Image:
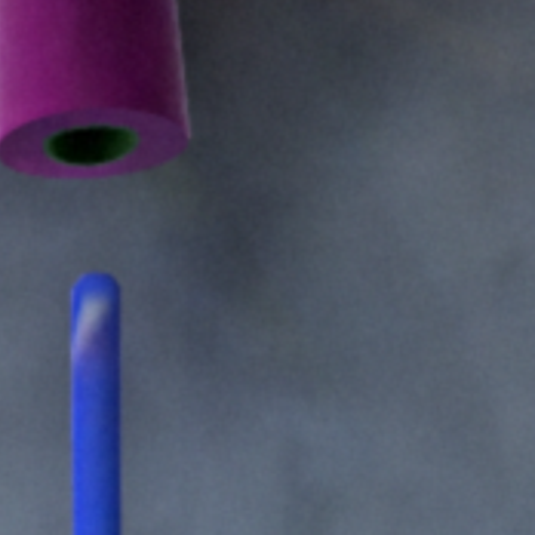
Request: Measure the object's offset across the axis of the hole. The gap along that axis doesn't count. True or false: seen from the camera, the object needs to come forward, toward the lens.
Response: True

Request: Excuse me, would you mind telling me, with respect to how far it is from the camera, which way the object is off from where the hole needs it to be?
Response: Too far from the camera

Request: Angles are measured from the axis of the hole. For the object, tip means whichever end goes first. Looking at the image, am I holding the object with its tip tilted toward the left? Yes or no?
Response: No

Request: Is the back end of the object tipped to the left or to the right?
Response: left
